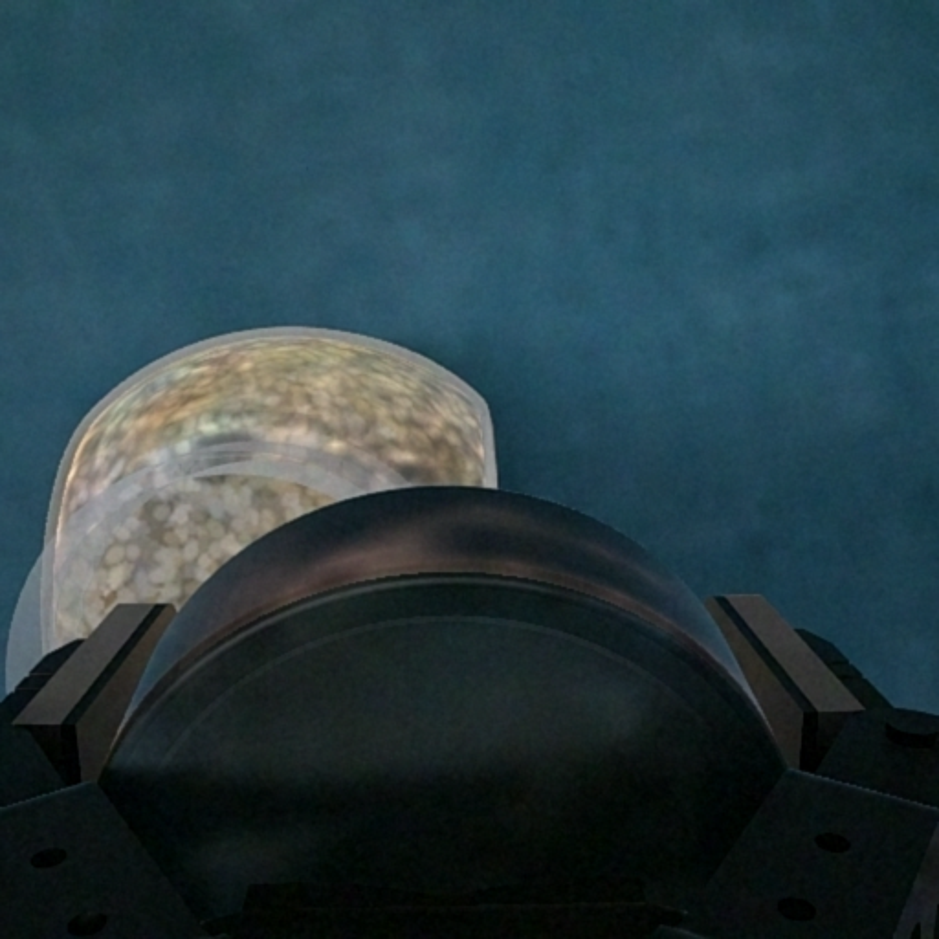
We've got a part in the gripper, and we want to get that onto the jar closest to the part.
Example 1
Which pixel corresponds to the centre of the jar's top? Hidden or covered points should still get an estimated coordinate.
(238, 680)
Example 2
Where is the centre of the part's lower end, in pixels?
(443, 772)
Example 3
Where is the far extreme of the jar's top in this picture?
(167, 892)
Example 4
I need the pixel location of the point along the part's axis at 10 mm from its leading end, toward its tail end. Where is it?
(445, 832)
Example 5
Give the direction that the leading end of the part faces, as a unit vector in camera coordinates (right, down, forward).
[-0.04, -0.33, 0.94]
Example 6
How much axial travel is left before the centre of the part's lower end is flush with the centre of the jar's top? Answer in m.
0.0282 m
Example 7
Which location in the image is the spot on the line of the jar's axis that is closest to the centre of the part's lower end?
(187, 754)
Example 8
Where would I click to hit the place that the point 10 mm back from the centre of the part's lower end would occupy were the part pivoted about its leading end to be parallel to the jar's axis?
(442, 809)
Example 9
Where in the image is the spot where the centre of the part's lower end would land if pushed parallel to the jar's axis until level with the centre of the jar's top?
(444, 695)
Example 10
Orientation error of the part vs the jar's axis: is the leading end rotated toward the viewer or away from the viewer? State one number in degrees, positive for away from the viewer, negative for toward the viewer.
-13
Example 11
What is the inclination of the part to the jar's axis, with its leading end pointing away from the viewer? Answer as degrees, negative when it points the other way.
-13
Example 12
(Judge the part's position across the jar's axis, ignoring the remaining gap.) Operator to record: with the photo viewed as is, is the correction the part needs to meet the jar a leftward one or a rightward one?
Leftward
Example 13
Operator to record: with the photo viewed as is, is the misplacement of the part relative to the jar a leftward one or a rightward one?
Rightward
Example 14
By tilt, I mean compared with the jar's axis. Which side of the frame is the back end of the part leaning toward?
Right
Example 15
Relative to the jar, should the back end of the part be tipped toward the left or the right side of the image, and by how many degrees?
Toward the left side, 6 degrees
